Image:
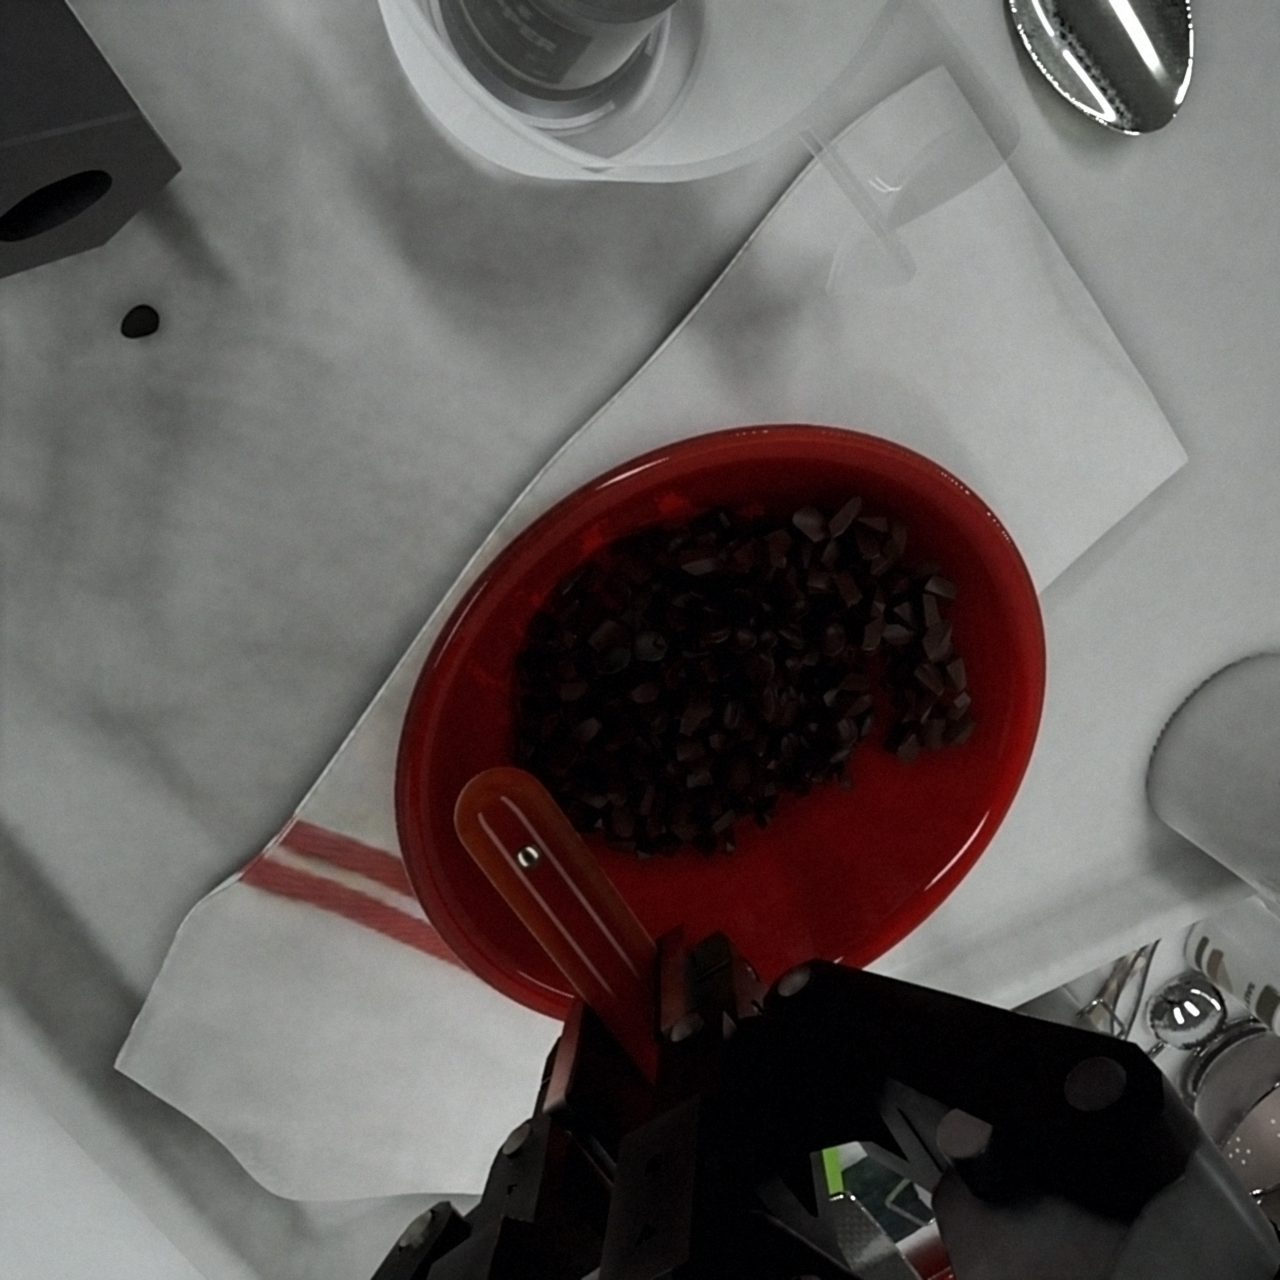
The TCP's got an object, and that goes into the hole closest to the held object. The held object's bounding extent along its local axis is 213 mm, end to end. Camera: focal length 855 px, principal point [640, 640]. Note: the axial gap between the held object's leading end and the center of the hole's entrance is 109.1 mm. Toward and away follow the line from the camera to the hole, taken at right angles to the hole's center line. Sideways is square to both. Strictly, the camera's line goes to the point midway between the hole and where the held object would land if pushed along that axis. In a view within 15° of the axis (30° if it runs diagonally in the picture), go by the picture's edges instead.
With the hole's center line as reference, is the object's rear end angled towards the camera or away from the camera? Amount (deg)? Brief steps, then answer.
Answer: If it were straight, the object would be seen about 107° from end-on
It's seen about 96° from end-on
Its rear end leans 107 - 96 = 11° towards the camera, so its leading end points away from the camera
Final answer: Towards, 11 degrees
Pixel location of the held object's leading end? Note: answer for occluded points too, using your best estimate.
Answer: [475, 777]
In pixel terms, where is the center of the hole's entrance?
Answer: [53, 206]
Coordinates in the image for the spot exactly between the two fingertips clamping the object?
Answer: [661, 997]
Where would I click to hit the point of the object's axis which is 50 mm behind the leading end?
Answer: [634, 989]
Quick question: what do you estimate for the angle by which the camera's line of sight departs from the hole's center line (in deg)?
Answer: 68 degrees
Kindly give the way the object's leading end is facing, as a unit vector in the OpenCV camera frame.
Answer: [-0.58, -0.81, -0.09]
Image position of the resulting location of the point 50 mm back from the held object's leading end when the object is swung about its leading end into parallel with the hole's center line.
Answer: [619, 970]
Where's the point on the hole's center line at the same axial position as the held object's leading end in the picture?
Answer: [477, 775]
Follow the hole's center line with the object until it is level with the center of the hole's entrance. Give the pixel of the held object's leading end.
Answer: [50, 207]
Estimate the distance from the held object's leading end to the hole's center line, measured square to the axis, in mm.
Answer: 0.5 mm
